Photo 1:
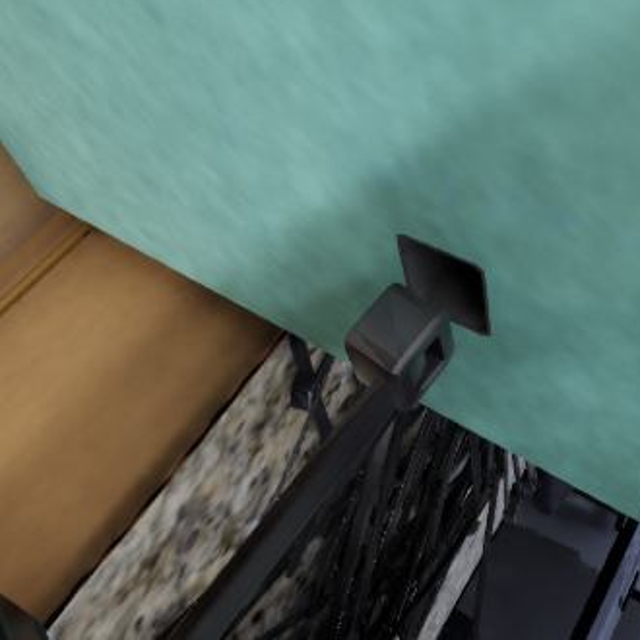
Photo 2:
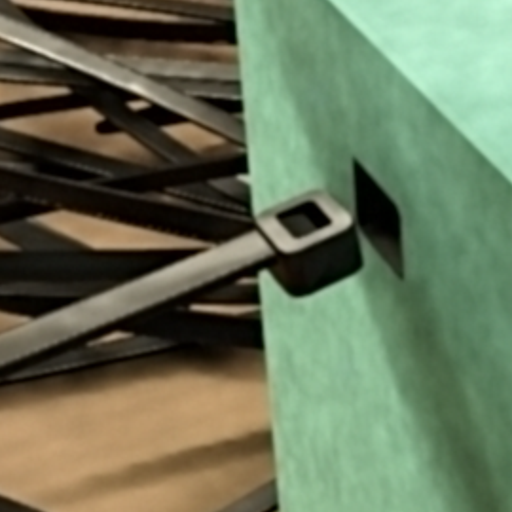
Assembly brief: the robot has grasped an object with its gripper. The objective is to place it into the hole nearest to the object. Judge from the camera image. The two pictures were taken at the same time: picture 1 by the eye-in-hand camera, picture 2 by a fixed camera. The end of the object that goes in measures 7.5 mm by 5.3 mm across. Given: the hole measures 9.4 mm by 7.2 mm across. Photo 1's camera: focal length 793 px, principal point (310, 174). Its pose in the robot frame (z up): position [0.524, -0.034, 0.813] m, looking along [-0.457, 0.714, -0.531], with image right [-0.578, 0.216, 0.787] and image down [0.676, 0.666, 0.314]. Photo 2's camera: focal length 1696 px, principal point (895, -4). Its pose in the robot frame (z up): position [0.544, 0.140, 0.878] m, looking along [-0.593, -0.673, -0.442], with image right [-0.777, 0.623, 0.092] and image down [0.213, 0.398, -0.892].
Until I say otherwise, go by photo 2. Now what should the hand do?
Swing the object's back end 4° up in the image, pivoting on its leading end. Then slide it straight in.

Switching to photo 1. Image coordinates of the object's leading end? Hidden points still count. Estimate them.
(429, 312)

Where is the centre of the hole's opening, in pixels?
(444, 286)

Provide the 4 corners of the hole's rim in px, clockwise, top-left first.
(398, 234), (481, 269), (487, 335), (413, 300)

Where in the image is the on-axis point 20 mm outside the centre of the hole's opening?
(298, 502)

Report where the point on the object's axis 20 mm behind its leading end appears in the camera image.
(264, 527)

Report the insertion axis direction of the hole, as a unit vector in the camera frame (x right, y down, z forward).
[0.58, -0.68, 0.46]

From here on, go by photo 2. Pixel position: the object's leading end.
(349, 225)

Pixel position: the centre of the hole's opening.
(377, 217)

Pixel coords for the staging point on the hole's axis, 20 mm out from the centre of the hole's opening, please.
(139, 290)

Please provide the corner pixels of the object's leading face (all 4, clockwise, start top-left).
(327, 181), (364, 223), (371, 270), (334, 227)

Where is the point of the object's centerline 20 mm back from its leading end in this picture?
(110, 316)

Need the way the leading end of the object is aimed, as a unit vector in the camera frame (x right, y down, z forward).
[0.77, -0.29, 0.58]

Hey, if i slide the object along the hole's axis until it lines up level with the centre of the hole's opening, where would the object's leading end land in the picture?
(377, 216)

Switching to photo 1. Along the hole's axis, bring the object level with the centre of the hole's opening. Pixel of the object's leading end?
(446, 288)

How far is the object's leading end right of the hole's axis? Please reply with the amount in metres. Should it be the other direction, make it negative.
0.000
